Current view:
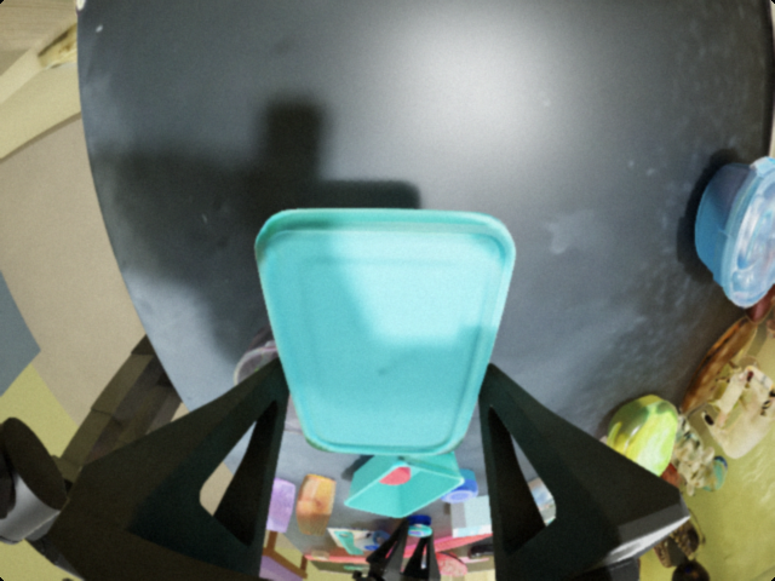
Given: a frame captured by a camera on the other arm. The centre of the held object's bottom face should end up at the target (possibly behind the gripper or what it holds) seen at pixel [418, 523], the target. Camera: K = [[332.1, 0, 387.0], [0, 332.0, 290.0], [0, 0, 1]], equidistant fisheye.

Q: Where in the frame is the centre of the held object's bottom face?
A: [418, 528]

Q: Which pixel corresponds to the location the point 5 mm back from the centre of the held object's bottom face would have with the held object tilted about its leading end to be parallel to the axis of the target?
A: [418, 532]

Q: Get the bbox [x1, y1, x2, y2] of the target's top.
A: [405, 519, 431, 527]

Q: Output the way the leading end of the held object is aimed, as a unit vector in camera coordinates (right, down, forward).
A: [0.18, -0.47, 0.86]

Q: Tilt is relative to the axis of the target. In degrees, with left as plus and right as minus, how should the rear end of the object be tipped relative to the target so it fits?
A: -8°

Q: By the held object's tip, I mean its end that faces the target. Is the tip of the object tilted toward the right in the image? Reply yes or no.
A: yes

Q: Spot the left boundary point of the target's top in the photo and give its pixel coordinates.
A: [405, 524]

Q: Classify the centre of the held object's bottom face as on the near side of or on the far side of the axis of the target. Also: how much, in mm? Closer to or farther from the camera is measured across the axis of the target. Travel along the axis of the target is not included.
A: Unclear from this view: probably between 5.0 mm to the near side and 18.0 mm to the far side. A closer look or another angle would help.

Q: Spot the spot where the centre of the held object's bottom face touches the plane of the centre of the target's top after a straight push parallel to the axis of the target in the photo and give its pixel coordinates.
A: [418, 524]

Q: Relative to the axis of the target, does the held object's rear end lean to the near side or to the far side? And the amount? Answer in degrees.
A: Near side, 3°
